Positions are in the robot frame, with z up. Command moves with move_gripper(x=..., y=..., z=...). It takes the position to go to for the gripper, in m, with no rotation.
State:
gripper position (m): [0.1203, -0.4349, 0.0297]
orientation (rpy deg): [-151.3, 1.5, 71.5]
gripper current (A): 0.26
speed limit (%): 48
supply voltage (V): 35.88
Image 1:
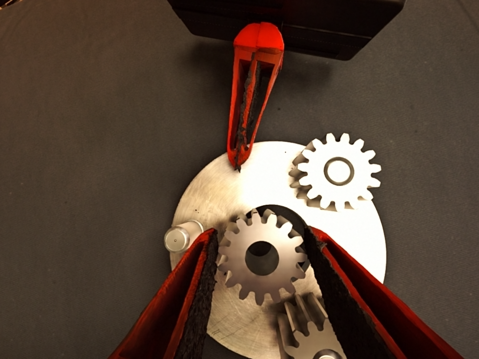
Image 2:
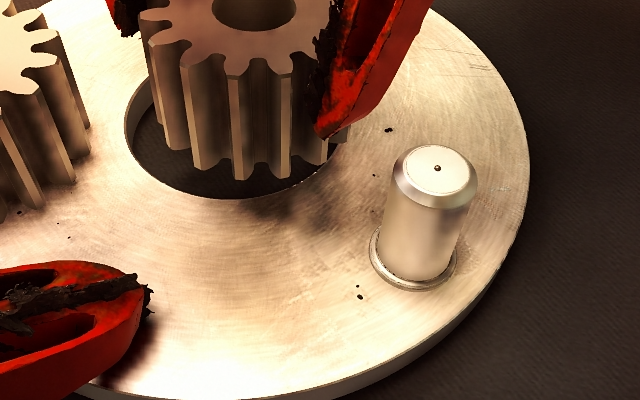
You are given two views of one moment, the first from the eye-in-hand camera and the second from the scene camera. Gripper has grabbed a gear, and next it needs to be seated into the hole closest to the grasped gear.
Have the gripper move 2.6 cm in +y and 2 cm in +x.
move_gripper(x=0.1403, y=-0.4089, z=0.0297)
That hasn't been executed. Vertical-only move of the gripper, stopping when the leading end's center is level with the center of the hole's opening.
move_gripper(x=0.1203, y=-0.4349, z=0.0214)
